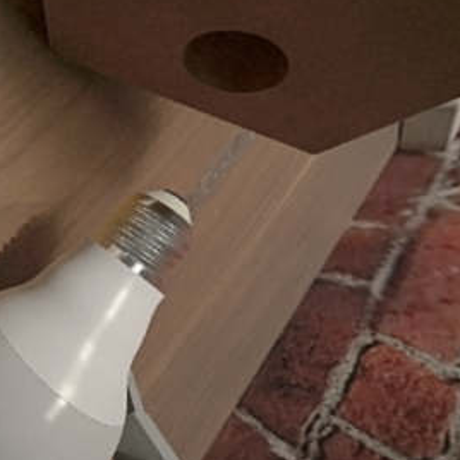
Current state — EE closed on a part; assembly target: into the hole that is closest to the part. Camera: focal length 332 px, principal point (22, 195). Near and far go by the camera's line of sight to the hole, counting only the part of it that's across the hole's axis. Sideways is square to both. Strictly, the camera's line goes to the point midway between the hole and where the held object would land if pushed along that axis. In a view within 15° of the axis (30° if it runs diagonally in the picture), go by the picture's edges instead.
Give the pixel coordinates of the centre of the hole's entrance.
(230, 64)
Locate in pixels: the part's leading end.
(176, 195)
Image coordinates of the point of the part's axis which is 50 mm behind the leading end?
(79, 318)
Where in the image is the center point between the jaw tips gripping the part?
(23, 346)
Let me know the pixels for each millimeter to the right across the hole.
4.0
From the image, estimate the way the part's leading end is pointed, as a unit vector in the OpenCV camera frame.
[0.62, -0.79, -0.01]
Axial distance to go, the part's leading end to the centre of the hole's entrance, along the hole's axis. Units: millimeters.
34.8 mm
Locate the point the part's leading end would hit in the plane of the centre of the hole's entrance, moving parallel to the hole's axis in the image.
(222, 100)
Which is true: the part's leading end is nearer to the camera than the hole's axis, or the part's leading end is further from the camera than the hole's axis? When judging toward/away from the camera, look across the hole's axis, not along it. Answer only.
further
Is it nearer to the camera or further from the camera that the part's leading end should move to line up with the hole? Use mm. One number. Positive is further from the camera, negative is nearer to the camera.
-18.8
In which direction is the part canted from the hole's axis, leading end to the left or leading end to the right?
right
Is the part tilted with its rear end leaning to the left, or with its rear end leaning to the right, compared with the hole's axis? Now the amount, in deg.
left, 11°
